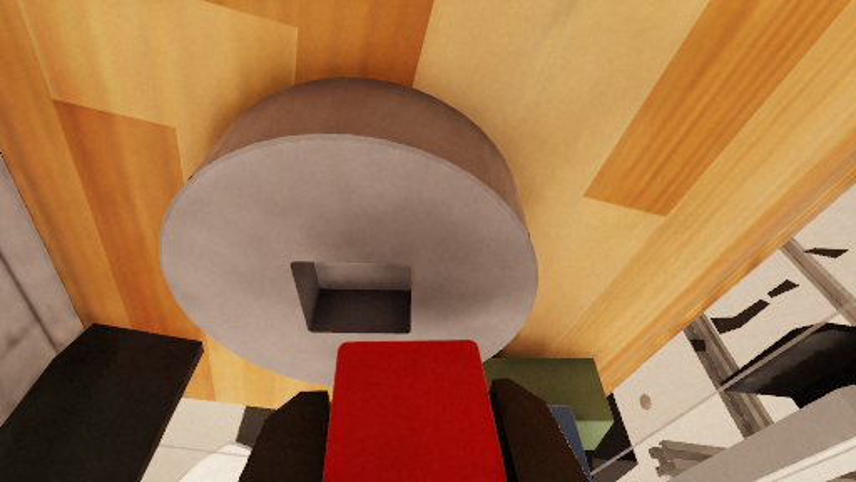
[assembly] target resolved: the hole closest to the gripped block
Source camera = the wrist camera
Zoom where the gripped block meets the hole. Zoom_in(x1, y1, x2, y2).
zoom_in(250, 22, 710, 482)
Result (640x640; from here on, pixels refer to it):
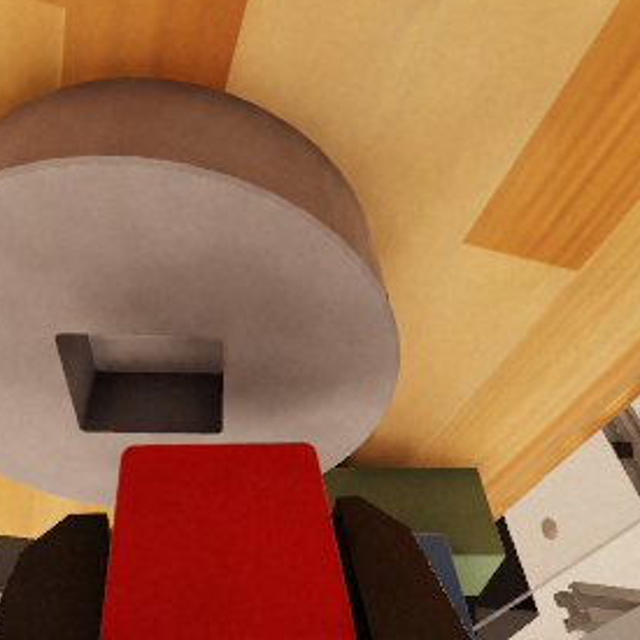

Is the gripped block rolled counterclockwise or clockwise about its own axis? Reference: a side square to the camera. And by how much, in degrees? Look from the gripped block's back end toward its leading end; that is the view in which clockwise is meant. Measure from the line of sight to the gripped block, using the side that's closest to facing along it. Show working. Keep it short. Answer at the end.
Across its leading end, its midline runs from [128, 494] to [303, 490]
Square to the camera, that would run from [129, 496] to [304, 487]
So it's rolled about 3° clockwise
Final answer: clockwise, 3°

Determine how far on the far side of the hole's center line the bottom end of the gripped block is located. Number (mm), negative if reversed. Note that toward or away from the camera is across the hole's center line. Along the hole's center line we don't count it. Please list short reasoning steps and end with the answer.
Leading end at [217, 492], hole at [145, 388]
Gap along the axis ≈ 22.9 mm
Pushed straight in, it lands at [221, 386]
Its miss has a component of 8.1 px toward the camera
Scale that way ≈ 3.23 px/mm
Offset = 8.1 / 3.23 = 2.5 mm
Final answer: -2.5

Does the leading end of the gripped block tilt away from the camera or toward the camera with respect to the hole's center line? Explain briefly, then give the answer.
If it were straight, the gripped block would be seen about 60° from end-on
It's seen about 59° from end-on
Its back end leans 60 - 59 = 1° toward the camera, so its leading end points away from the camera
Final answer: away

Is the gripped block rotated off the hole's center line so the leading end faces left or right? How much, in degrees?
left, 3°

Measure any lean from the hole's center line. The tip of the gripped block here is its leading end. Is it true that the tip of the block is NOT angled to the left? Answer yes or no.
no

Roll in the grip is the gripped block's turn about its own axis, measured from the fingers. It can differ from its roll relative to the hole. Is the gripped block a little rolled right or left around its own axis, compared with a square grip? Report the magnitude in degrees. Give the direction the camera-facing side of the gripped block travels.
right, 2°

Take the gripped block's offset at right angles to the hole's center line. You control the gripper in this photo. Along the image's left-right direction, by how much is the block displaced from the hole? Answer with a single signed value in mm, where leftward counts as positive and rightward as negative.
-14.9 mm

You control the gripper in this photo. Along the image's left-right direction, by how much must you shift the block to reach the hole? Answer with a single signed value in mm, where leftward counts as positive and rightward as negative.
+14.9 mm
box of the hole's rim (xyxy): [53, 333, 223, 434]
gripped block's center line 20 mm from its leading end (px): [221, 619]
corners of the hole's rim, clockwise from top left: [53, 333], [223, 336], [222, 434], [80, 432]
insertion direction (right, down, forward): [0.00, -0.67, 0.74]
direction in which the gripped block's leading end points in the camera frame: [-0.07, -0.65, 0.76]
